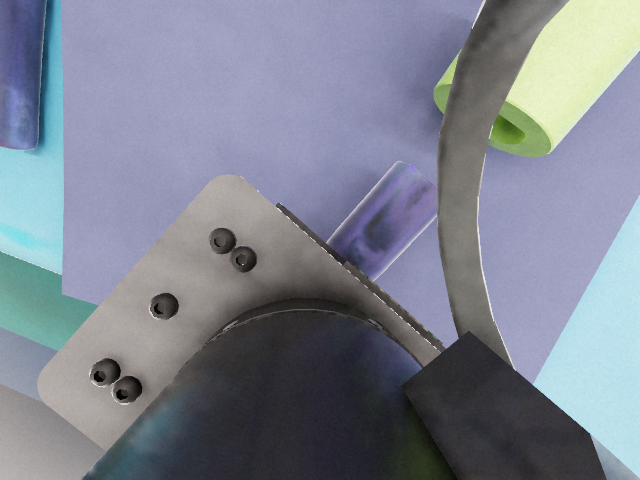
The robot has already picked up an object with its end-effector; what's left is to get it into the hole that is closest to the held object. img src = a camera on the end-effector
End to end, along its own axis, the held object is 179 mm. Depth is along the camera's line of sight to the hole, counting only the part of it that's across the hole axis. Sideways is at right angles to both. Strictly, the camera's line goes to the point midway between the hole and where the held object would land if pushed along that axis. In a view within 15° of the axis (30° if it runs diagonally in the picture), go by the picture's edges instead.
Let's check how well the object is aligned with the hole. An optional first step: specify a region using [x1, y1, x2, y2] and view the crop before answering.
[320, 20, 620, 320]
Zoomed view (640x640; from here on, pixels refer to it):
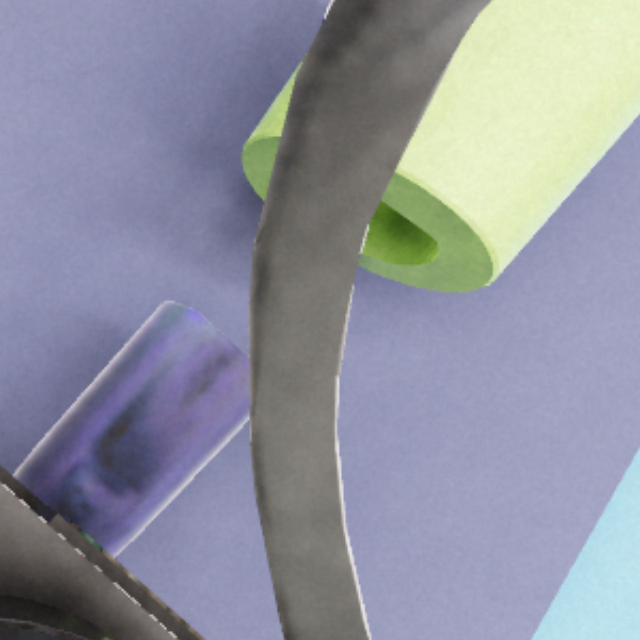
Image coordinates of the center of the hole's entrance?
(354, 219)
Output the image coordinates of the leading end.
(218, 345)
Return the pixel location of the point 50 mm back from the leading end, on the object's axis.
(74, 501)
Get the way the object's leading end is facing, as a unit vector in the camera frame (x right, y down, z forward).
[0.65, -0.74, -0.19]
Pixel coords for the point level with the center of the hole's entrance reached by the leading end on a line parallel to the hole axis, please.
(320, 209)
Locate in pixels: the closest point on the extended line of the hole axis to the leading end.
(245, 361)
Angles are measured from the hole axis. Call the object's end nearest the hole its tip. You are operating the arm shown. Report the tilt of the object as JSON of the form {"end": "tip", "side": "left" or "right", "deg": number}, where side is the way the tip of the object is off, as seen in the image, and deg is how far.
{"end": "tip", "side": "right", "deg": 6}
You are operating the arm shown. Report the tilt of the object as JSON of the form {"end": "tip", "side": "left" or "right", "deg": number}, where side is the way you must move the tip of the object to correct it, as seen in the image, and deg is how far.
{"end": "tip", "side": "left", "deg": 6}
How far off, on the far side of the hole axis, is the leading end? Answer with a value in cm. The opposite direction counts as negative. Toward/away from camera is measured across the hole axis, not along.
0.46
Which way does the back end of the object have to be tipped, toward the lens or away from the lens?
Away from the lens
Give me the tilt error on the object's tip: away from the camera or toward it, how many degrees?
Away from the camera, 7°
